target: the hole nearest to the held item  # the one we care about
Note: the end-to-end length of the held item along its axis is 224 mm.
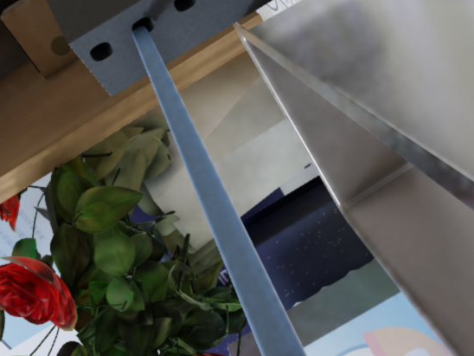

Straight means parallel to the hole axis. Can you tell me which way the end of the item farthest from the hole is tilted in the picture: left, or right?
Left
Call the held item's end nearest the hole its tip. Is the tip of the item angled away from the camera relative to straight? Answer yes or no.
yes
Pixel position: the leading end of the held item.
(140, 33)
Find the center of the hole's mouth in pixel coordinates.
(143, 26)
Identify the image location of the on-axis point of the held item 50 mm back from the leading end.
(176, 114)
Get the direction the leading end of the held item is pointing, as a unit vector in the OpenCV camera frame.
[-0.28, -0.60, 0.75]
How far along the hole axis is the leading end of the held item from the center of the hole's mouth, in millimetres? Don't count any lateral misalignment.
2 mm
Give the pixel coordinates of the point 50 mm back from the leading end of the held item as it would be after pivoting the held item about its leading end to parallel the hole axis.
(209, 156)
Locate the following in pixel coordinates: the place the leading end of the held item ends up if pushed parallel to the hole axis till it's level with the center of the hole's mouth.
(138, 29)
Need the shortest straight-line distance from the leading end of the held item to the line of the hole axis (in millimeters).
2 mm
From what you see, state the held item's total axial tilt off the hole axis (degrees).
23 deg
